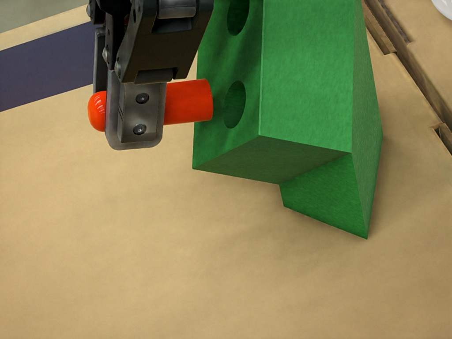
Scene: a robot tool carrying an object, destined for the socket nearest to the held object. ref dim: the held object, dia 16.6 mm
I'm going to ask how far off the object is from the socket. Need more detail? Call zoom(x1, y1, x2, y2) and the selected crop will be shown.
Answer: zoom(80, 0, 310, 230)
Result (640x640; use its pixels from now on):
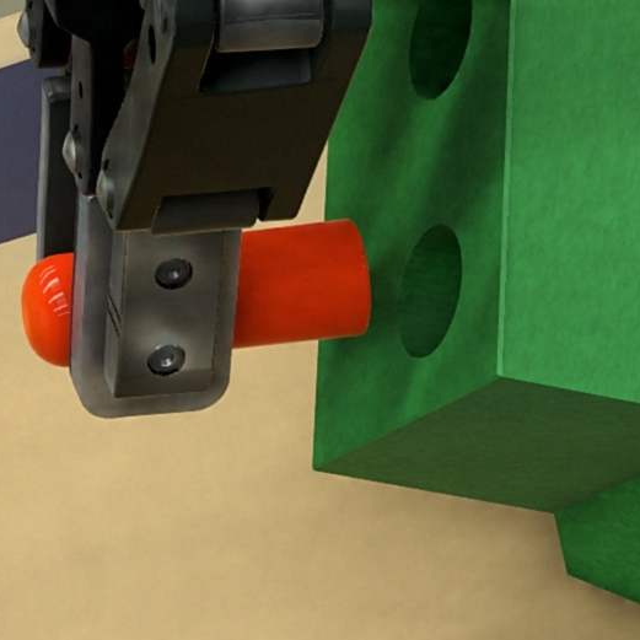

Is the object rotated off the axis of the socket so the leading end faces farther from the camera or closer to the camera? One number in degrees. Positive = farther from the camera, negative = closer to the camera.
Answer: -11

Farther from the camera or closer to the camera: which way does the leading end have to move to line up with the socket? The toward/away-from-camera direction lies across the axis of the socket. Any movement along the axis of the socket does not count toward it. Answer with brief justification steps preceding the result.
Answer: Leading end at (356, 276), socket at (429, 291)
Gap along the axis ≈ 8.0 mm
Pushed straight in, it lands at (406, 286)
Its miss has a component of 23.3 px farther from the camera
Scale that way ≈ 3.03 px/mm
Offset = 23.3 / 3.03 = 7.7 mm
=> closer

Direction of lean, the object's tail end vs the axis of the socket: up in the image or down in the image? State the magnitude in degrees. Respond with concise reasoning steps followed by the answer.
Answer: Leading end at (356, 276)
30 mm back along its center line: (150, 300)
If it were straight, that would be at (164, 238)
The difference has a component of 64.7 px down in the image
At about 7.15 px/mm, that's 64.7 / 7.15 = 9.0 mm
Its tail end leans asin(9.0 / 30) = 17° that way, so its leading end points up in the image
=> down, 17 degrees

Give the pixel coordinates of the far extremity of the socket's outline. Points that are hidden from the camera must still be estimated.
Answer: (400, 285)

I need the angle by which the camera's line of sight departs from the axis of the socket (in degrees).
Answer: 64 degrees

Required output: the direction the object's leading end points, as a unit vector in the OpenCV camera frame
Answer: [0.96, -0.12, 0.23]

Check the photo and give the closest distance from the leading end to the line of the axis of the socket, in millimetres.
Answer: 7.7 mm
